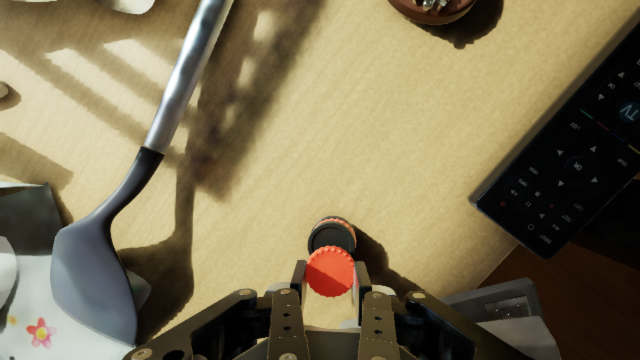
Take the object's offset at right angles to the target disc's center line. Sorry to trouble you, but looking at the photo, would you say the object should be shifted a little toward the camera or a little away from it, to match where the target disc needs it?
toward
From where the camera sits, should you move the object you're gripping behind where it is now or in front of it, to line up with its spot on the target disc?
In front
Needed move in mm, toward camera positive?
12.4 mm
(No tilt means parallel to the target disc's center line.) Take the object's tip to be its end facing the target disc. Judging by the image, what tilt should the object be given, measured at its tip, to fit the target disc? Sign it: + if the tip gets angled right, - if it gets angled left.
7°
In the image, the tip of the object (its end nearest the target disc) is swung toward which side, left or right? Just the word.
left
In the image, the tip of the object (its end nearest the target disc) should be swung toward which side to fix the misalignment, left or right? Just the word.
right
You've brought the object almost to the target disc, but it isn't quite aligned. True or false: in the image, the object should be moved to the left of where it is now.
True
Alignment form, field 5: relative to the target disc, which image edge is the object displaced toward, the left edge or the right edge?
Right edge
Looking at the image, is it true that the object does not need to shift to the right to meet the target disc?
Yes
